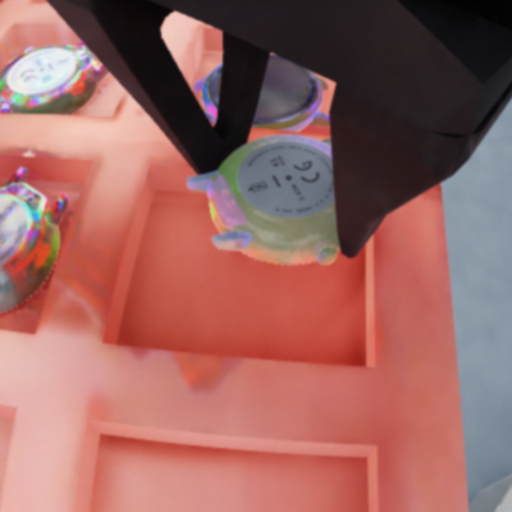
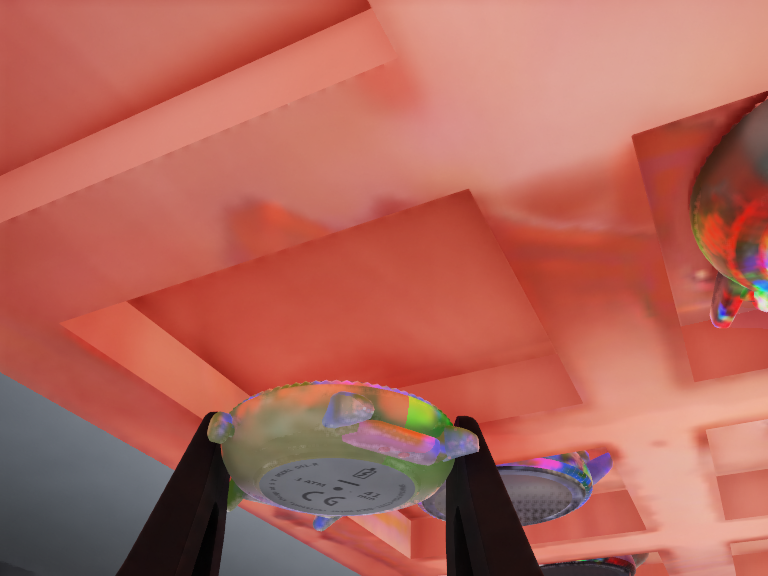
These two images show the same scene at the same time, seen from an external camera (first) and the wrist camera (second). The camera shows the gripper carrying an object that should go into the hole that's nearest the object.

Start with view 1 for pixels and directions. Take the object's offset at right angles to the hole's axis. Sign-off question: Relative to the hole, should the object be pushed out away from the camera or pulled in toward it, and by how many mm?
In toward the camera, 15.8 mm

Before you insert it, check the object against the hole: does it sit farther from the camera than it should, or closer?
Farther

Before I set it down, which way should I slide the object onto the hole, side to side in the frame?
Left

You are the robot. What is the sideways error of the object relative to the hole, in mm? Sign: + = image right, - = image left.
+9.7 mm
